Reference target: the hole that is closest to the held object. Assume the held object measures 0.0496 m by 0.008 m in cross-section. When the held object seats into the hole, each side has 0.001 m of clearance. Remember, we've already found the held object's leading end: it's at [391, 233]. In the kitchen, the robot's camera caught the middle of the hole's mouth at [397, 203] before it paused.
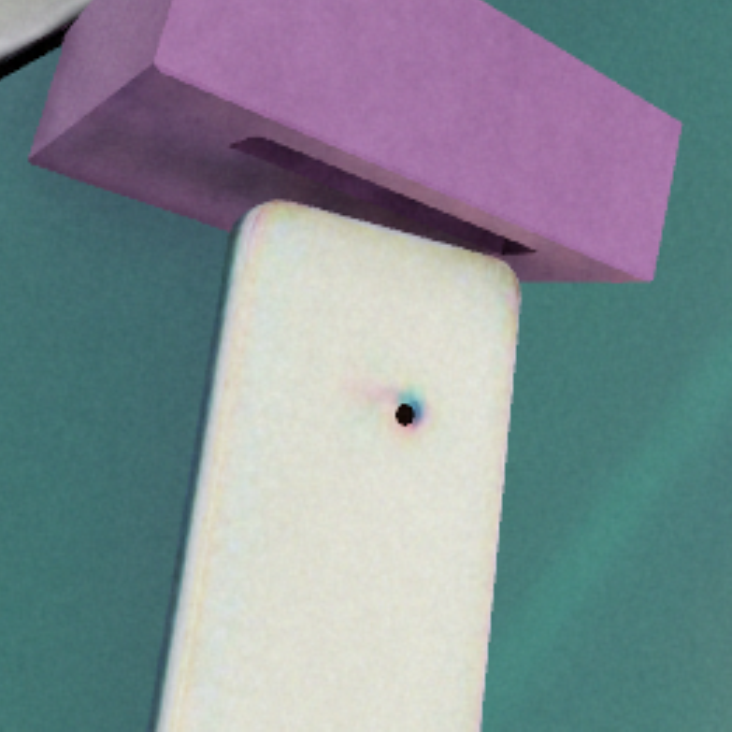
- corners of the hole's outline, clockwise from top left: [227, 145], [257, 134], [542, 253], [501, 254]
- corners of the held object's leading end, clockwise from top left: [247, 202], [268, 191], [518, 260], [489, 266]
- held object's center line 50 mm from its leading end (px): [349, 562]
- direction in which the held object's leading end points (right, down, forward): [0.13, -0.97, 0.18]
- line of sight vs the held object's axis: 76°
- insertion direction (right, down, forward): [0.23, -0.96, 0.15]
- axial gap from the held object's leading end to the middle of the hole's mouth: 2.9 mm
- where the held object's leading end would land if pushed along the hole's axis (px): [395, 215]
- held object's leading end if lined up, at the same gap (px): [392, 222]
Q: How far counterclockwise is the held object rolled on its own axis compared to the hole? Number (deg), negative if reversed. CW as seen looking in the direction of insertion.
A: 4
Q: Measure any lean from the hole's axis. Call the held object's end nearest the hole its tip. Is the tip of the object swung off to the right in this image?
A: No.
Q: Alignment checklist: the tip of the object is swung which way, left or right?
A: left
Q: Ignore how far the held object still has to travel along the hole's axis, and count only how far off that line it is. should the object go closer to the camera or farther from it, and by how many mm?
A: closer to the camera, 7.6 mm
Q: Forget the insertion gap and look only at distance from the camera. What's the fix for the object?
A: Move it toward the camera.
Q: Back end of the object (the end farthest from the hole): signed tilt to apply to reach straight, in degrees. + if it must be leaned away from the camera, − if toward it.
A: 2°
